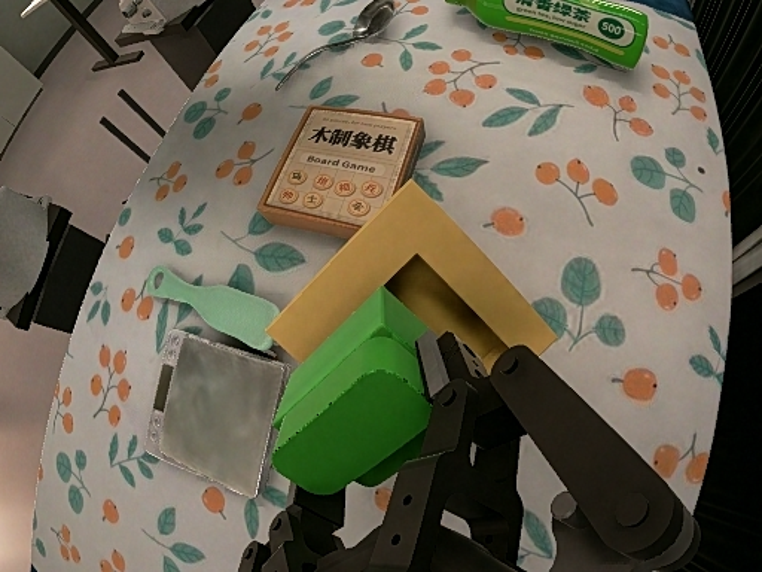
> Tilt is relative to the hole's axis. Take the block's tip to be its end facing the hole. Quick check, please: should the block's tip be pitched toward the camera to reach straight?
No

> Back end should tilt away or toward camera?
toward

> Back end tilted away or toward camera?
away

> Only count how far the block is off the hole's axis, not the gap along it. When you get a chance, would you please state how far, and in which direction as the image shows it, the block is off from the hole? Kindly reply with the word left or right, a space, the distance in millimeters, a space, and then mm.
left 16 mm

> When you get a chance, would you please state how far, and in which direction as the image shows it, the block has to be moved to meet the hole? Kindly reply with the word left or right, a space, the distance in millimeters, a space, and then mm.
right 16 mm

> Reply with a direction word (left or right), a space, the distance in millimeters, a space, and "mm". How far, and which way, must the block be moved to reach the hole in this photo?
right 16 mm

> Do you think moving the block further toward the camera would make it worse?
No

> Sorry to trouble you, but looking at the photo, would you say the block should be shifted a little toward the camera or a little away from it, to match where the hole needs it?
toward

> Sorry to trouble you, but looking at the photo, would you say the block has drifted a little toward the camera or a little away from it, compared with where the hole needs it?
away
